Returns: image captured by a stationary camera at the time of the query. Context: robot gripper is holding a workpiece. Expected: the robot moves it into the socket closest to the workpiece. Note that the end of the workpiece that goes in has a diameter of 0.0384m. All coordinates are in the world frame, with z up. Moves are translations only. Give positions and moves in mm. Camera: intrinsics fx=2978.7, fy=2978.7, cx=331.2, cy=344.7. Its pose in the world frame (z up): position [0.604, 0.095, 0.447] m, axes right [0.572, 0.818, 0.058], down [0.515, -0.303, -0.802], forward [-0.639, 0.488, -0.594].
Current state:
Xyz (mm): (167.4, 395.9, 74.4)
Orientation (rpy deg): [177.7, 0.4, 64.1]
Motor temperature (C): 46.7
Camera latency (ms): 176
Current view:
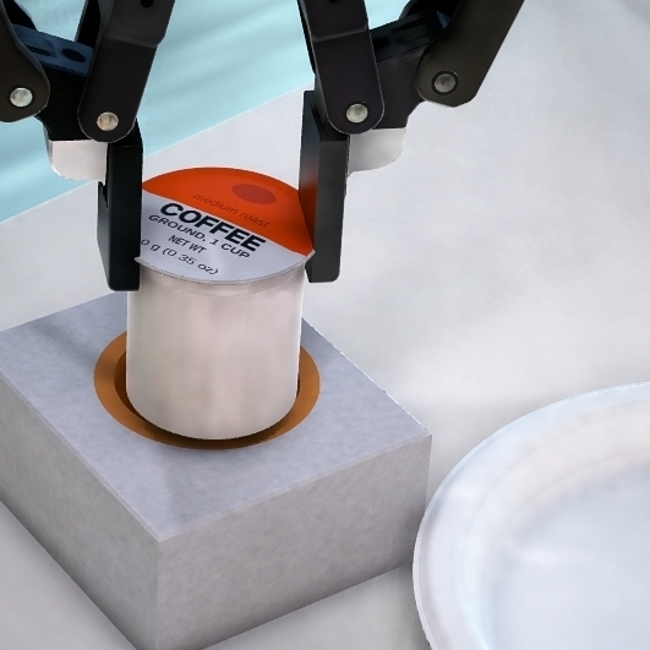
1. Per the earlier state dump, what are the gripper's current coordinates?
(167.4, 395.9, 74.4)
